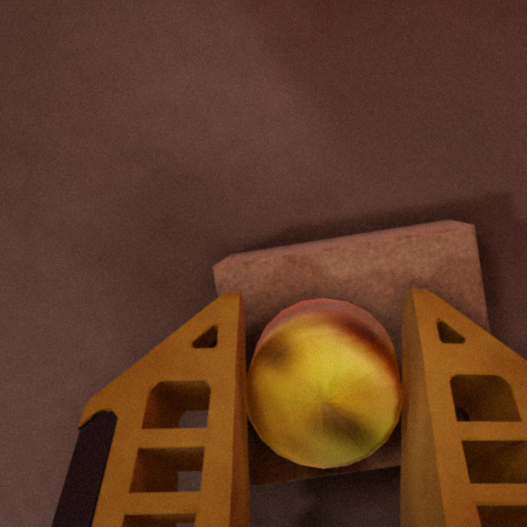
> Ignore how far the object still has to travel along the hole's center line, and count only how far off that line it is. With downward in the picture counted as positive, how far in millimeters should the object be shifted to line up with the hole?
+2.7 mm
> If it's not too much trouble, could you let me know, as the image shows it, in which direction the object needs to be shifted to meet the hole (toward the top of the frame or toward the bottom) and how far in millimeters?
Toward the bottom of the frame, 2.7 mm
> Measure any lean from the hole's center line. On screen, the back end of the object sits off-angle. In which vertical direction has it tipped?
Down
